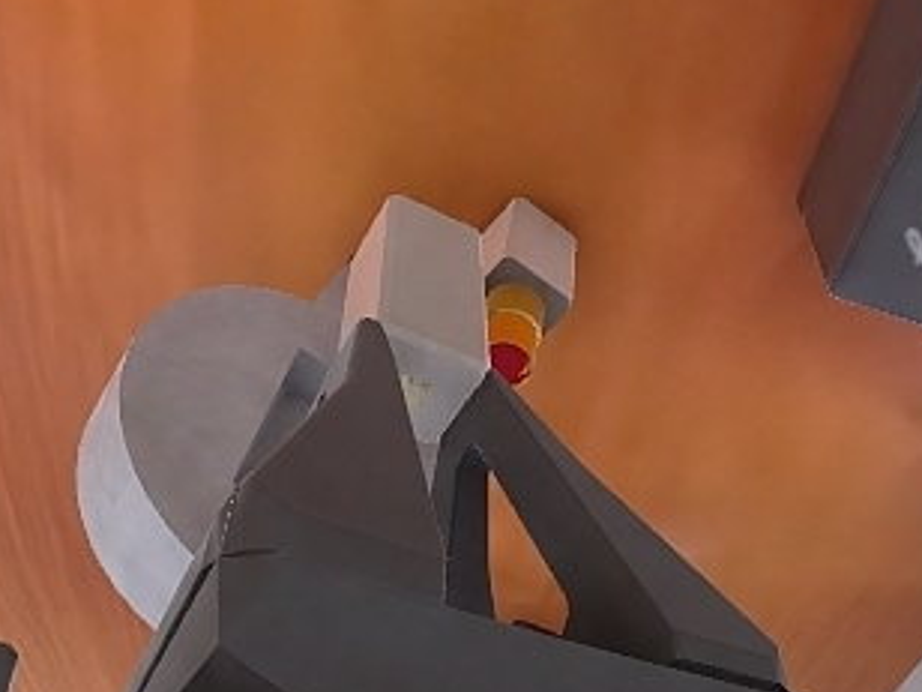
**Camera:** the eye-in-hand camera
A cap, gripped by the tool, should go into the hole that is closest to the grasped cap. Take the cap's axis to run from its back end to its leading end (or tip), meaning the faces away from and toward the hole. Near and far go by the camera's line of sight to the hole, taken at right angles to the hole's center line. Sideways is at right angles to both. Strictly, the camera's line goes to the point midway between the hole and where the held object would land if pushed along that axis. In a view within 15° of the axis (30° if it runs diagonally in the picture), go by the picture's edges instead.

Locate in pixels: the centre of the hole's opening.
[314, 440]
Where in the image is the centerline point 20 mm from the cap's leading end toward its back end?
[435, 278]
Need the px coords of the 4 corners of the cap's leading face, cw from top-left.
[348, 269], [436, 307], [434, 451], [327, 411]
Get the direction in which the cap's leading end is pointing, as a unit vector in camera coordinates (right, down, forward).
[-0.47, 0.66, 0.59]
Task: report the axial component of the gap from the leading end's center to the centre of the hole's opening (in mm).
24.8 mm
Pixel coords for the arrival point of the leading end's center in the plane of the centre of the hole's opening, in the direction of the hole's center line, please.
[324, 424]
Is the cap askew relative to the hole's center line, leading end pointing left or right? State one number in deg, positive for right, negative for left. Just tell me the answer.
8
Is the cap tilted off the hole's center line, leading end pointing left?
no
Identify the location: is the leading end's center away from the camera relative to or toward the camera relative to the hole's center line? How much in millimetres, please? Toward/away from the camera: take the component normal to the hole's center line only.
away, 5.8 mm
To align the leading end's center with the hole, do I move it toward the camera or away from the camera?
toward
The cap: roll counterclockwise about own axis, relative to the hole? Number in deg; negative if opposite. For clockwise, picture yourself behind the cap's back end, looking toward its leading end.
10
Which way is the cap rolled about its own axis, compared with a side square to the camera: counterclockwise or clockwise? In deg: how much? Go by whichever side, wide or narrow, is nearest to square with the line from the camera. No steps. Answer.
counterclockwise, 18°
